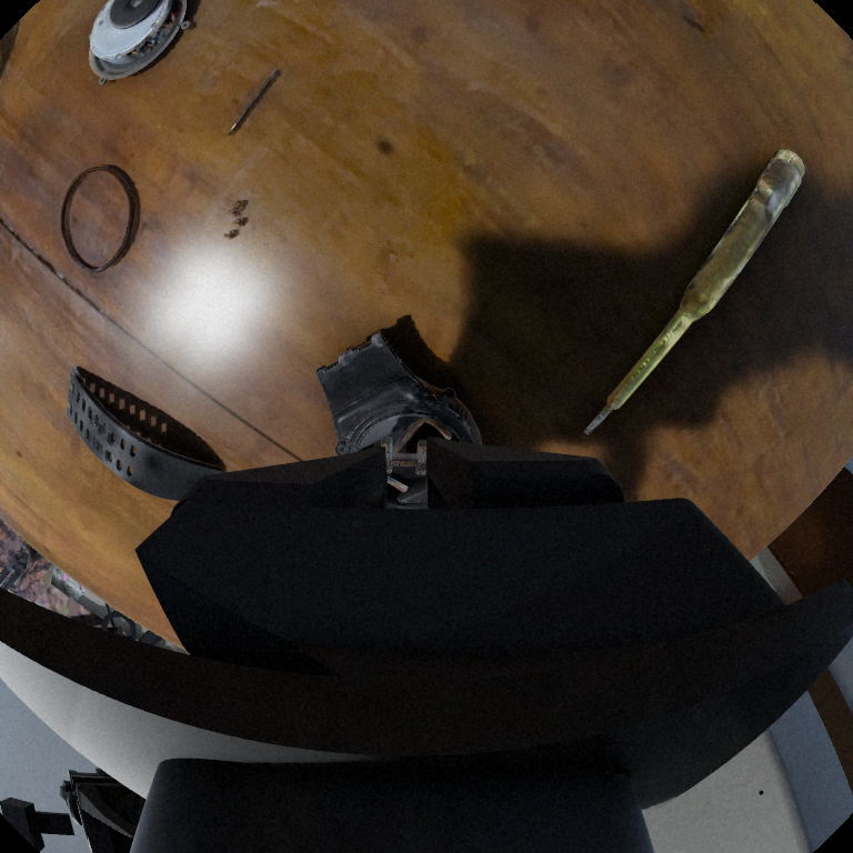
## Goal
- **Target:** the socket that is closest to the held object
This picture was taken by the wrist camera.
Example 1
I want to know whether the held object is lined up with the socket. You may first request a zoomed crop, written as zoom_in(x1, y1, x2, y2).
zoom_in(270, 270, 530, 530)
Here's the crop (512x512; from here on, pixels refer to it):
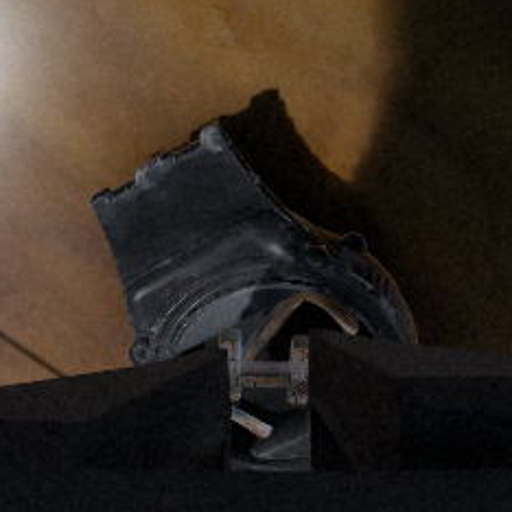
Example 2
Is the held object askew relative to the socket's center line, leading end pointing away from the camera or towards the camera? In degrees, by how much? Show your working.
Leading end at (265, 361)
10 mm back along its center line: (264, 405)
If it were straight, that would be at (264, 398)
The difference has a component of 6.5 px away from the camera
At about 5.41 px/mm, that's 6.5 / 5.41 = 1.2 mm
Its back end leans asin(1.2 / 10) = 7° that way, so its leading end points towards the camera
Final answer: towards, 7 deg
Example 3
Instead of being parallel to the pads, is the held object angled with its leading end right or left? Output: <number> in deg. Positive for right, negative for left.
0
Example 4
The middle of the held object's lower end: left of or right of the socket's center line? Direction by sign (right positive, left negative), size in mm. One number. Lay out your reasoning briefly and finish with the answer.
Leading end at (265, 361), socket at (277, 383)
Gap along the axis ≈ 3.7 mm
Pushed straight in, it lands at (266, 348)
Its miss has a component of 12.5 px left
Scale that way ≈ 6.08 px/mm
Offset = 12.5 / 6.08 = 2.1 mm
Final answer: -2.1
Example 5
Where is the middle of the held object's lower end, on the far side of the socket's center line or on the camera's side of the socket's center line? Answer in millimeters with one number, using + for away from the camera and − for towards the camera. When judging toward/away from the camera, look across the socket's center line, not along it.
-6.8
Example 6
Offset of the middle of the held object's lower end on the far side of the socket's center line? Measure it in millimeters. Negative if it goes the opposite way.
-6.8
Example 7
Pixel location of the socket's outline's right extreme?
(385, 385)
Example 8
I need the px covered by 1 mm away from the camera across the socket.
4.9
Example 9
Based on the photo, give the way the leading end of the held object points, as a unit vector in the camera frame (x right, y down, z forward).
[-0.03, -0.60, 0.80]
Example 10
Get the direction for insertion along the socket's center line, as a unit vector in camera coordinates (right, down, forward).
[-0.03, -0.50, 0.87]
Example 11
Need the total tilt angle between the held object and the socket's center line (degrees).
7 deg
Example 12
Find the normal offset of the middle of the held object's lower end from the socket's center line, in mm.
7.1 mm
